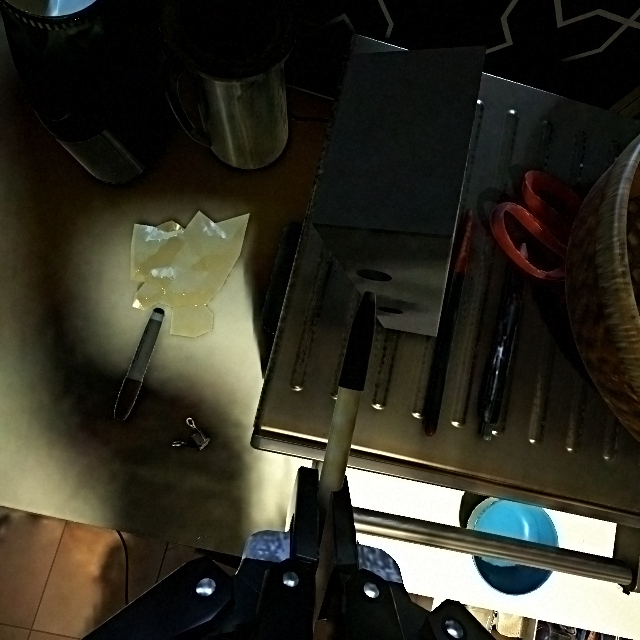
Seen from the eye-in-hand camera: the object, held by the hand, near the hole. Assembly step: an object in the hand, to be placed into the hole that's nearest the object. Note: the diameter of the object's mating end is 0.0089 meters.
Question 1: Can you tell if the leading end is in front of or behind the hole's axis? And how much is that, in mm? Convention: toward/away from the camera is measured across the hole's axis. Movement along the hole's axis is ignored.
in front, 2 mm
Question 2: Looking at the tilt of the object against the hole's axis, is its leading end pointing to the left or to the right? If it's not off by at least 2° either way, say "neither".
neither
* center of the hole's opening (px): x=373, y=275
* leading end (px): x=370, y=292
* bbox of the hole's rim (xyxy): [355, 269, 391, 281]
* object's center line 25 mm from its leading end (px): x=355, y=362
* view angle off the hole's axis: 74°
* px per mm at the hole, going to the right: 2.8
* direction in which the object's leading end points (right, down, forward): [0.21, -0.97, 0.10]
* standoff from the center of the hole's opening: 7 mm
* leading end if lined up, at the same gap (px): x=369, y=293
